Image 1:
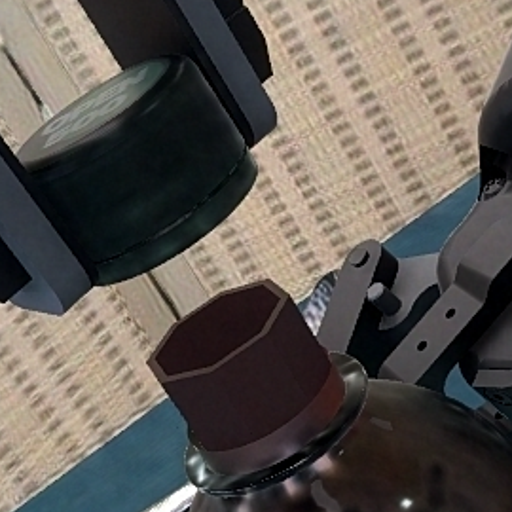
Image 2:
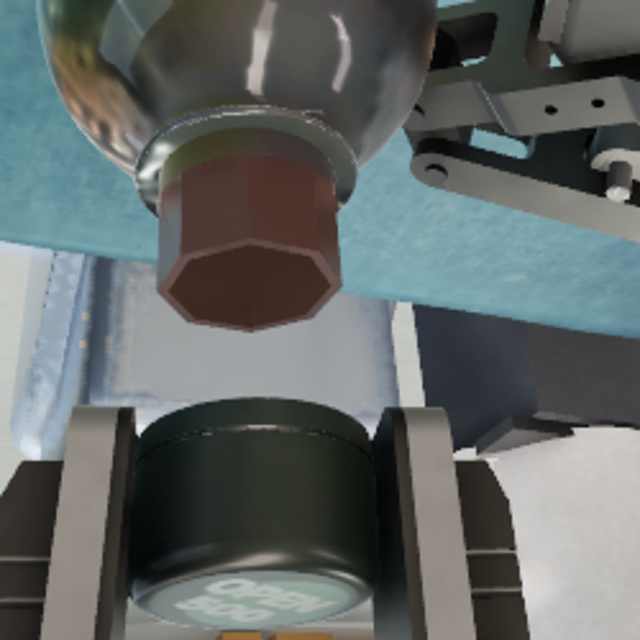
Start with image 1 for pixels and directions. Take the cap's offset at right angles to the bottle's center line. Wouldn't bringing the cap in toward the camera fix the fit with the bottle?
No

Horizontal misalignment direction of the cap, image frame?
right

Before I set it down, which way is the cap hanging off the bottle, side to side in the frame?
Right

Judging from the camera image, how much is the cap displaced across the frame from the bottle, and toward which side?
3 mm toward the right

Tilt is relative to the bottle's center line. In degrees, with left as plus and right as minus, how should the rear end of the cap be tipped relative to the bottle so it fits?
-2°
